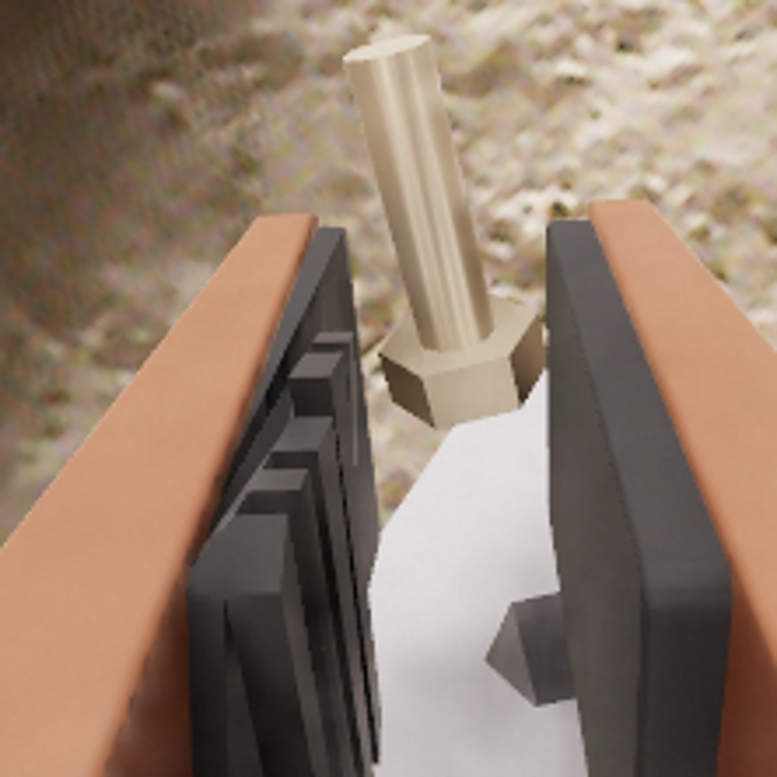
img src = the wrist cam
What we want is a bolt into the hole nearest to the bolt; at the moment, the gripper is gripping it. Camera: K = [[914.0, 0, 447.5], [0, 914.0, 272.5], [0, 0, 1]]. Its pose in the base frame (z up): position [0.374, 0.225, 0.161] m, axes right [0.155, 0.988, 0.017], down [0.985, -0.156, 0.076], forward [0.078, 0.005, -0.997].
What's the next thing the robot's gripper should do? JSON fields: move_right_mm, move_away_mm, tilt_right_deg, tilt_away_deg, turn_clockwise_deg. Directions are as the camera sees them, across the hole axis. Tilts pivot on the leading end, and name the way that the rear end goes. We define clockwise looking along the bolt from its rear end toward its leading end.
{"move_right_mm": 2.5, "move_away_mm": 3.2, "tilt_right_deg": 0, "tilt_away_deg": 0, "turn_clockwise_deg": 0}

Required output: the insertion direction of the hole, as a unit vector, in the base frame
[0.94, 0.07, -0.33]

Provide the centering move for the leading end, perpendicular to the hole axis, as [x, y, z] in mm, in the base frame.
[-1.3, 2.4, -3.0]

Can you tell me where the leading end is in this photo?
(470, 382)

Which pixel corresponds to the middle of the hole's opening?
(560, 642)

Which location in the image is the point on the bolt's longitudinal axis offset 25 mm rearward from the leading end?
(389, 62)

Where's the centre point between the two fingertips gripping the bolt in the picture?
(459, 378)

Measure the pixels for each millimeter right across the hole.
10.6

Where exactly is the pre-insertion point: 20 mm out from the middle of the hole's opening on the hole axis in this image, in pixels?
(522, 472)

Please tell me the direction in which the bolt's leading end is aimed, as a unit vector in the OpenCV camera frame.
[0.22, 0.89, 0.40]

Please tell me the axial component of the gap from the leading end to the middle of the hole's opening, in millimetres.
31.7 mm

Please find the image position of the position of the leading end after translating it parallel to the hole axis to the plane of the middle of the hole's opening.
(541, 676)
